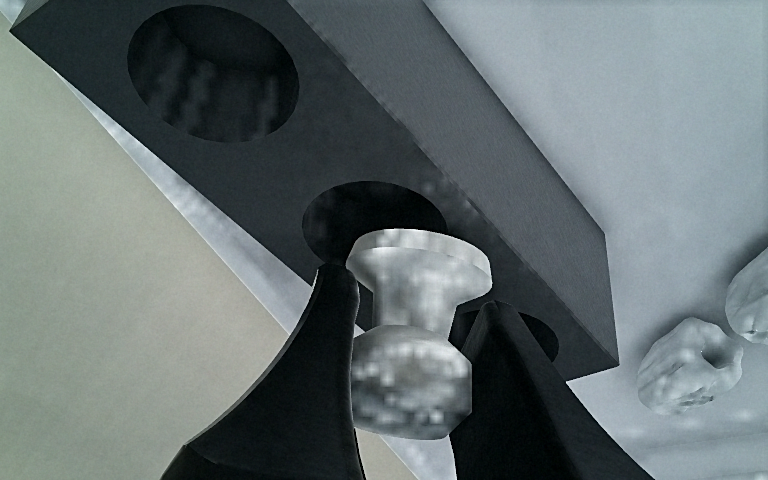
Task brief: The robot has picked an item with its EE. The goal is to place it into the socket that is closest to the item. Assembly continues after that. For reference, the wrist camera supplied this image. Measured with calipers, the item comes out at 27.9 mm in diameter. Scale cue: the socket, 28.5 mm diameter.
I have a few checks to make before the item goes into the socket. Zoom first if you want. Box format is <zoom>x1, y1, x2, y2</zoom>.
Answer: <zoom>250, 110, 620, 480</zoom>
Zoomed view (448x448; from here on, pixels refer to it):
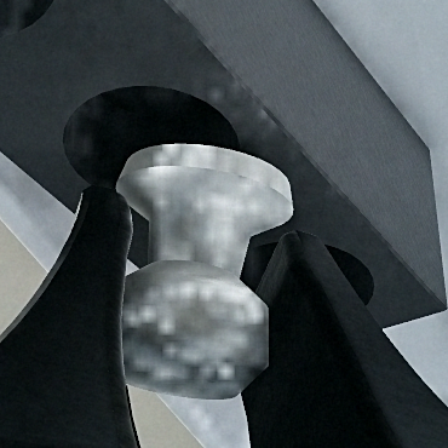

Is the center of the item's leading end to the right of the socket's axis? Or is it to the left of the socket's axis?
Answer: right

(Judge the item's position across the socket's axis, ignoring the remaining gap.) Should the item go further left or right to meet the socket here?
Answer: left

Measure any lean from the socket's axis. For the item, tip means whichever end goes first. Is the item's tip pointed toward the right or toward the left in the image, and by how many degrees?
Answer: Toward the right, 4°

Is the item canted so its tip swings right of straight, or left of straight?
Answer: Right

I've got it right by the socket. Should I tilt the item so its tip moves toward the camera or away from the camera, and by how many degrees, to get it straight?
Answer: Tip away from the camera, 19°

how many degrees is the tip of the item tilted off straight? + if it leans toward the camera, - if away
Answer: +19°

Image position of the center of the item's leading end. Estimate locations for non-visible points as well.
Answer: (207, 177)

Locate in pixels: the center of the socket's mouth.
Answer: (151, 149)

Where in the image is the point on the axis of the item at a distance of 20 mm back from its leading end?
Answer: (189, 300)

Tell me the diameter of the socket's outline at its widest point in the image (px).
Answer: 178

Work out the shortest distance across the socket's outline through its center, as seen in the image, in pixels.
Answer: 117

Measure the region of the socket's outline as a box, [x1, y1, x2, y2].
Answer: [63, 86, 239, 204]

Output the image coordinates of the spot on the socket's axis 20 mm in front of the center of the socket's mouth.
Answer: (139, 249)

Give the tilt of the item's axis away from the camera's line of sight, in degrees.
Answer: 69

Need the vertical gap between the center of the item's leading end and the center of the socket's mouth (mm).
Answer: 5.0

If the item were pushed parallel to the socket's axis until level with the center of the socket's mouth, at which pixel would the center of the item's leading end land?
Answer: (208, 154)
